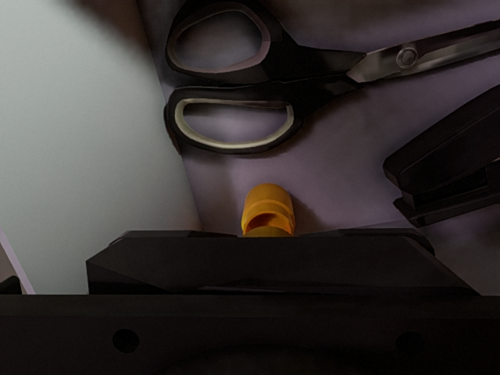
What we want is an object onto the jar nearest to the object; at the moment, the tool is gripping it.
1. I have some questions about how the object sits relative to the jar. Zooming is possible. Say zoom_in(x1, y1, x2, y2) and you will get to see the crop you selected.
zoom_in(190, 170, 320, 300)
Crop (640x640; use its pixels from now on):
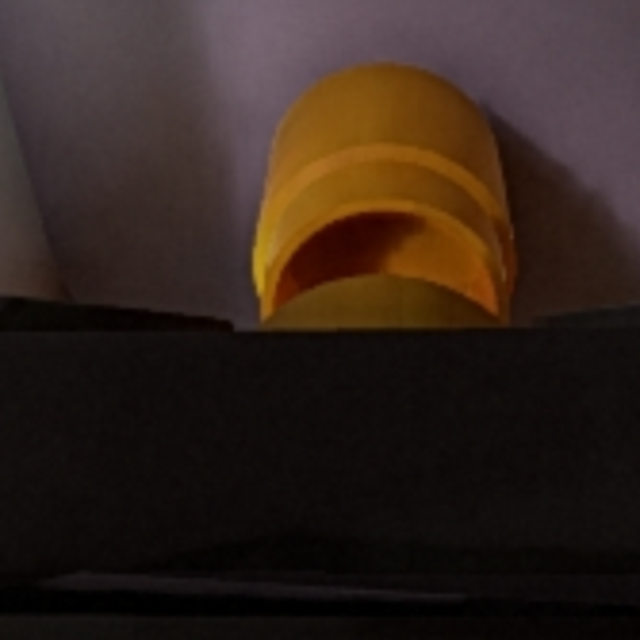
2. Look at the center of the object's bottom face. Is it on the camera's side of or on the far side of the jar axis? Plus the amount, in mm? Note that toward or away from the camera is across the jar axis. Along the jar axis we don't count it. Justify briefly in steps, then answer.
Leading end at (383, 424), jar at (384, 312)
Gap along the axis ≈ 19.8 mm
Pushed straight on, it lands at (382, 315)
Its miss has a component of 3.2 px away from the camera
Scale that way ≈ 9.07 px/mm
Offset = 3.2 / 9.07 = 0.4 mm
Answer: Far side, 0.4 mm
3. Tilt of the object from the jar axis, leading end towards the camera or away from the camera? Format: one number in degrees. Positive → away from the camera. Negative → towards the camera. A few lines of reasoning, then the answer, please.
Leading end at (383, 424)
10 mm back along its center line: (383, 487)
If it were straight, that would be at (383, 491)
The difference has a component of 4.2 px towards the camera
At about 10.55 px/mm, that's 4.2 / 10.55 = 0.4 mm
Its rear end leans asin(0.4 / 10) = 2° that way, so its leading end points away from the camera
Answer: +2
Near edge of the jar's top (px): (383, 197)
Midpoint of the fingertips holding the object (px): (382, 391)
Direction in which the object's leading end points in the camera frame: [0.05, -0.31, 0.95]
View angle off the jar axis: 28 deg
